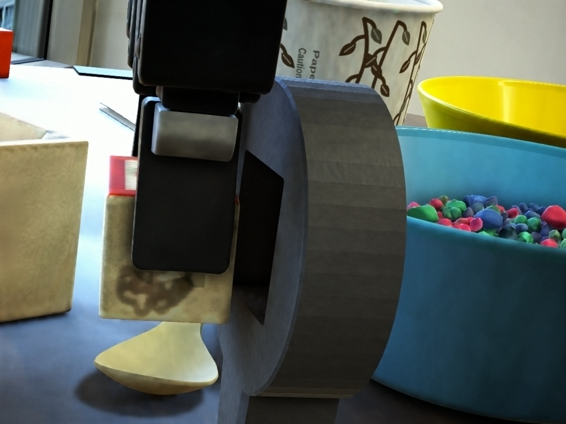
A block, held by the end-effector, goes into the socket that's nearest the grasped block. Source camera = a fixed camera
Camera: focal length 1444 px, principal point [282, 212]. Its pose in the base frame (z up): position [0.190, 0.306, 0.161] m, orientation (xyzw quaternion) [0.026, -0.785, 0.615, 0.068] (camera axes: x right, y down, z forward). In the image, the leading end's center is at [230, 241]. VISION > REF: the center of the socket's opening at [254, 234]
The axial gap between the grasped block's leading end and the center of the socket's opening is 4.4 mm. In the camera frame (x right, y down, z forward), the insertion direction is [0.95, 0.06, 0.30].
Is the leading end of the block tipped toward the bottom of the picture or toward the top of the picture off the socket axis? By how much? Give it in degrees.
0°

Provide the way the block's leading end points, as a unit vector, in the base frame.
[-1.00, -0.07, 0.05]

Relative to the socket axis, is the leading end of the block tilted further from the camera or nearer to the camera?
Nearer

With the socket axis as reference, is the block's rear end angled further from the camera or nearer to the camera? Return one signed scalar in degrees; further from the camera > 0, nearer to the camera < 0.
10

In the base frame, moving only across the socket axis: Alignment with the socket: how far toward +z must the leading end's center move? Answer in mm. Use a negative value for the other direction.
3.2

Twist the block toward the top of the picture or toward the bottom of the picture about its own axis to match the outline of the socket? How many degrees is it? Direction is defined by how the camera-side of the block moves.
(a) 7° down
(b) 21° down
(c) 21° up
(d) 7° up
d

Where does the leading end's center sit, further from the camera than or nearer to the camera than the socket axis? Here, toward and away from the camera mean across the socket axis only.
Further

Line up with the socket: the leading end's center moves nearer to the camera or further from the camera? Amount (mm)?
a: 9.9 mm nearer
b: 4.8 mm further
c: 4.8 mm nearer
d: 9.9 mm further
c

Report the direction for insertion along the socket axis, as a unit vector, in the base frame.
[-0.97, -0.24, 0.00]

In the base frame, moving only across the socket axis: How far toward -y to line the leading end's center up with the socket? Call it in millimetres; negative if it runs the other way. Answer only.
-4.0

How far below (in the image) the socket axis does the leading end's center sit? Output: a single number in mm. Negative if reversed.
2.0

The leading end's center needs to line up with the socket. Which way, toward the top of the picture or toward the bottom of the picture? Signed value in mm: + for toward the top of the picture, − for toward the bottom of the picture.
2.0
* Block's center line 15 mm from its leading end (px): [166, 238]
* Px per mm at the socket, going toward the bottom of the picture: 4.3
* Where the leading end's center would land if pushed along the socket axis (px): [247, 242]
